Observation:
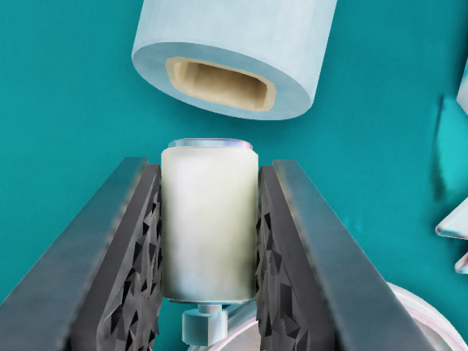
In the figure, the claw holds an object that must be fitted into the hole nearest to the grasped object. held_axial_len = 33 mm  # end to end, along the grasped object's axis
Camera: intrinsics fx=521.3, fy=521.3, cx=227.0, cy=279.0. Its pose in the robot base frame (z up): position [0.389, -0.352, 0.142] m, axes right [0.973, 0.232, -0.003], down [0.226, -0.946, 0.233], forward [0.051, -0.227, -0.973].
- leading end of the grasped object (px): (210, 144)
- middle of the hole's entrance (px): (221, 86)
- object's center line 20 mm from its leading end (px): (209, 266)
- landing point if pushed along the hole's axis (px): (227, 71)
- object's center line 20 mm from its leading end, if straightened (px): (182, 263)

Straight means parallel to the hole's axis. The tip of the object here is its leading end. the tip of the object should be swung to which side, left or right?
right

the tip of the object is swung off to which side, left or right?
left

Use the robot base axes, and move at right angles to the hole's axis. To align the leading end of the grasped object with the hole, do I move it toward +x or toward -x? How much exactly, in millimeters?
-x, 0.6 mm

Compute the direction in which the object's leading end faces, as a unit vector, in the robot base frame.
[-0.22, 0.97, -0.13]

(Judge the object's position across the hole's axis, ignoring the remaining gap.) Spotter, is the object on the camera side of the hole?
Yes

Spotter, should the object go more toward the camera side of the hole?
No

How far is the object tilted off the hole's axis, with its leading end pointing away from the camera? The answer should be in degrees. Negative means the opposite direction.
-4

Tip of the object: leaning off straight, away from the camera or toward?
Toward

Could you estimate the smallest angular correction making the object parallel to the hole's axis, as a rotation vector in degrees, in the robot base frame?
[-4, -3, -13]

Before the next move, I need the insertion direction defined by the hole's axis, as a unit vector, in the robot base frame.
[0.00, 0.98, -0.22]
